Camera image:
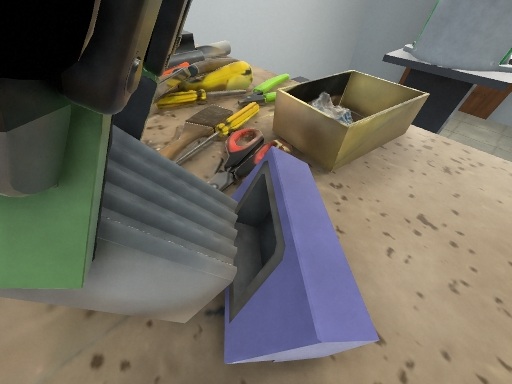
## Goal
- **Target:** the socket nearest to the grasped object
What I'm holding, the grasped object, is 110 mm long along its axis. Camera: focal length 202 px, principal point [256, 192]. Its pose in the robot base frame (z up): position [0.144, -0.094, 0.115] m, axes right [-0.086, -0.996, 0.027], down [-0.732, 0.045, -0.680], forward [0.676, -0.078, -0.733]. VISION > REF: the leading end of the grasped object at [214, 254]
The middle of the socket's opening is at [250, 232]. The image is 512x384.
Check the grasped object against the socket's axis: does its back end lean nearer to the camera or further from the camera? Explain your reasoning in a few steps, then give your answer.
If it were straight, the grasped object would be seen about 69° from end-on
It's seen about 58° from end-on
Its back end leans 69 - 58 = 11° nearer to the camera, so its leading end points further from the camera
So: Nearer

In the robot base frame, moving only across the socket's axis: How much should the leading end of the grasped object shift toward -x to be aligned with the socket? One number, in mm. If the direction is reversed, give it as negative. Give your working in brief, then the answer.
Move toward the bottom of the picture ≈ -11.5 mm, along [-0.85, 0.27, -0.45]
Move further from the camera ≈ -11.1 mm, along [0.52, 0.45, -0.72]
x: -11.5 × -0.85 + -11.1 × 0.52 = 4.0 mm
So: -4.0

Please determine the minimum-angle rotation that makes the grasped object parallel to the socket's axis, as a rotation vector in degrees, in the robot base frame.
[-14, -1, 2]

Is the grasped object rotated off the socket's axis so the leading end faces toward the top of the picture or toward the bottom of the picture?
Down

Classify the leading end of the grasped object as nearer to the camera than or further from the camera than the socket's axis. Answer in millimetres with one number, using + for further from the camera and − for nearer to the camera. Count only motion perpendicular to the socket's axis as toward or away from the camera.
11.1

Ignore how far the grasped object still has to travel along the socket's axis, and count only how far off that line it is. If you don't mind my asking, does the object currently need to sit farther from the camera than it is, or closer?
closer

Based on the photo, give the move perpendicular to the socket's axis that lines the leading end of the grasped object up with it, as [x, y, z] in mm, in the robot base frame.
[4.0, -8.0, 13.2]
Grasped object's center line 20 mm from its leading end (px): [168, 237]
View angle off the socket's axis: 61°
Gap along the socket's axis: 8.1 mm
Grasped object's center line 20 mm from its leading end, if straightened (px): [162, 245]
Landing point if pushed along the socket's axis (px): [231, 258]
